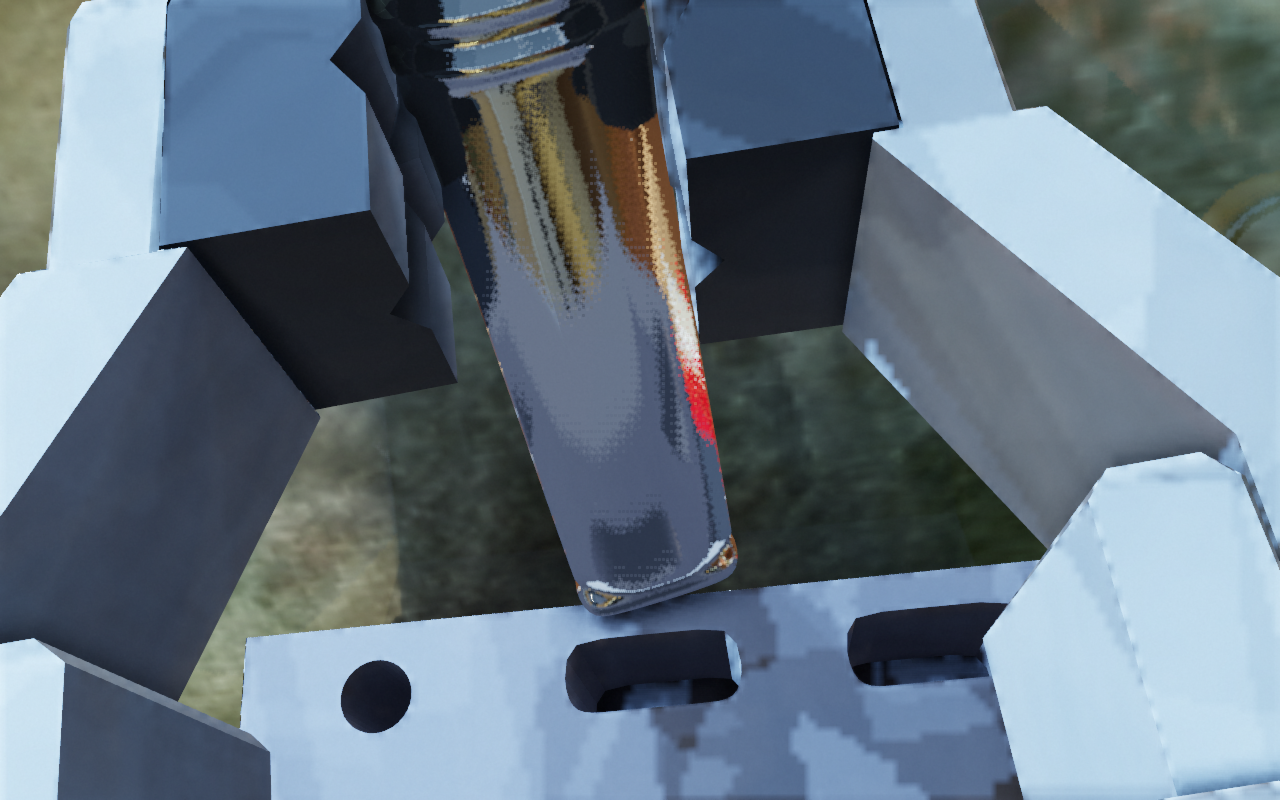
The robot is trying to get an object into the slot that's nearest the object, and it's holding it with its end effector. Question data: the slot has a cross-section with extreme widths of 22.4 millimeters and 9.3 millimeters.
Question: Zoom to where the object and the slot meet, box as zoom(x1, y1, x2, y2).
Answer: zoom(430, 250, 900, 720)
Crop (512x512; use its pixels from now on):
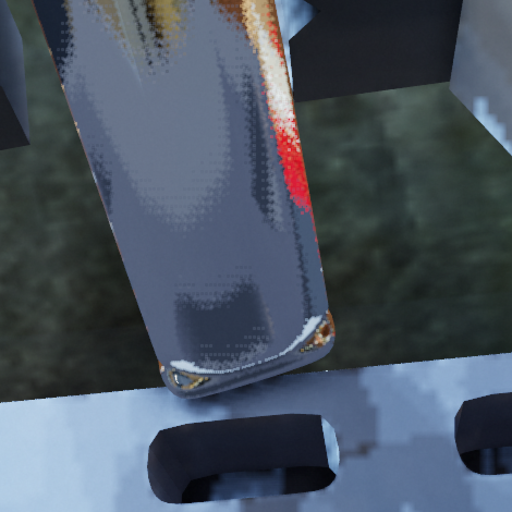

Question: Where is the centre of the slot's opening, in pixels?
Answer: [242, 457]

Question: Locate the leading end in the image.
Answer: [249, 354]

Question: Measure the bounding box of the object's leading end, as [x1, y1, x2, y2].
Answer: [174, 313, 326, 400]

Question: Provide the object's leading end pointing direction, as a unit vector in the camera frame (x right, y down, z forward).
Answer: [0.09, 0.43, 0.90]

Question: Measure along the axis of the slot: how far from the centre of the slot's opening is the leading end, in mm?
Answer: Hard to tell when looking along the axis: about 0 to 15 mm. A side view would settle it.

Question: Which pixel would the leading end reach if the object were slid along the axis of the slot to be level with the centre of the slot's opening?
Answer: [251, 359]

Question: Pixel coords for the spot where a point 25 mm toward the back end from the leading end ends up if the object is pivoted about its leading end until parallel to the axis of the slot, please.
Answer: [227, 282]

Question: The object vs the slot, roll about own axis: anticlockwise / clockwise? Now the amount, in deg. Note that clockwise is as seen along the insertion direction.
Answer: 12 deg anticlockwise

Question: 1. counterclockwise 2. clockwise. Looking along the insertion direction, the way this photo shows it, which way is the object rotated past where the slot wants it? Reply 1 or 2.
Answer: 1

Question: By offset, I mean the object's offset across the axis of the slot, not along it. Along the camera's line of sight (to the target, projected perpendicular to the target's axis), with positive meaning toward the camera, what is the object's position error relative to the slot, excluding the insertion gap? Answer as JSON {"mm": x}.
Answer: {"mm": -10.8}

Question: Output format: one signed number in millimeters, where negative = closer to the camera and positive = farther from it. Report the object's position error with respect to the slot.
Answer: 10.8

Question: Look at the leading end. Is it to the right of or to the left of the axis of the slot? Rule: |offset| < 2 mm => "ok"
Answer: right

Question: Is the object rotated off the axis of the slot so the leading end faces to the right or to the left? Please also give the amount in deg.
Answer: 1 deg left
